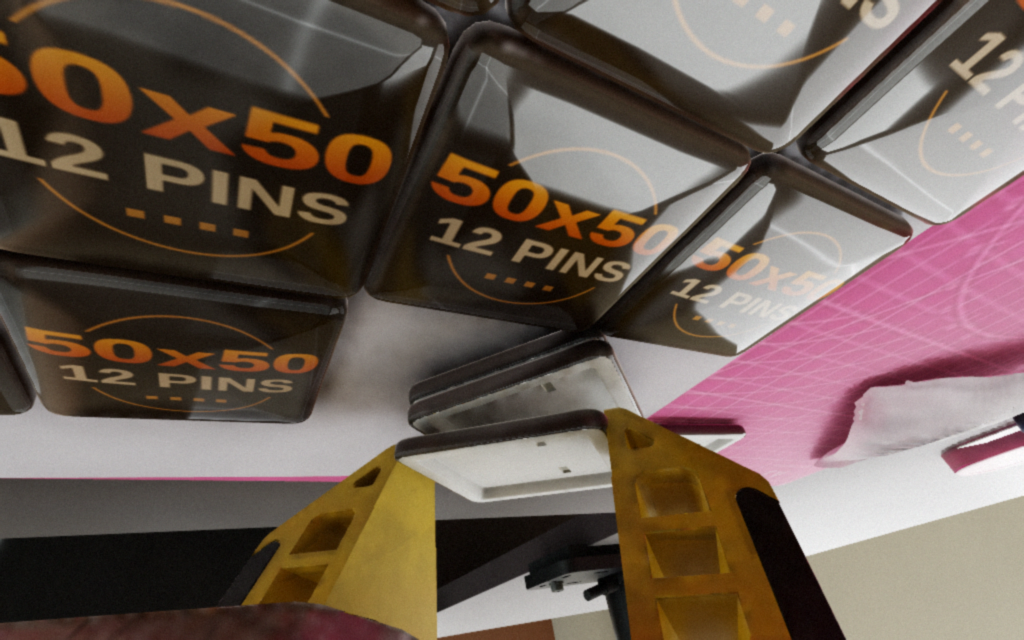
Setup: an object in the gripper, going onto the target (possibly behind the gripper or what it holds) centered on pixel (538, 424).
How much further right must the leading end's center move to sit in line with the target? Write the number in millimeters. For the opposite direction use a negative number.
5
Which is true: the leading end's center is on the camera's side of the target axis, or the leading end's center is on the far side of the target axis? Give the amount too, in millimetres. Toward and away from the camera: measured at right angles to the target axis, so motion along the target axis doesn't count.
5 mm to the far side
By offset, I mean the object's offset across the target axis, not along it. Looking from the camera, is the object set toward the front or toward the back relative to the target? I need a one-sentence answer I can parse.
It is set toward the back.
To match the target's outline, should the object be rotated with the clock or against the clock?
against
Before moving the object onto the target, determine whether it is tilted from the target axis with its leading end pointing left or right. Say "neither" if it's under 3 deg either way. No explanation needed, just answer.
Right
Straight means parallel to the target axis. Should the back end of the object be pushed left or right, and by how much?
Right, 8°
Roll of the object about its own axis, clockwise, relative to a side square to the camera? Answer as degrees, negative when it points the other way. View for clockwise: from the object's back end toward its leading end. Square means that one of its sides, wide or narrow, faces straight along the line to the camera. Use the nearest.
-17
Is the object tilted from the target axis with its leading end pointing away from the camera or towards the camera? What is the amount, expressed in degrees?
1 deg towards
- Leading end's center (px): (524, 448)
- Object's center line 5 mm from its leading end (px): (525, 467)
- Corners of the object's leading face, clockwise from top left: (399, 433), (594, 400), (627, 461), (477, 481)
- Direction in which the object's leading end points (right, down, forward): [-0.03, -0.84, 0.55]
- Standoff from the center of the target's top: 4 mm
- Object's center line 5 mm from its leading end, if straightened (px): (528, 467)
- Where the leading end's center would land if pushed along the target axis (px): (521, 435)
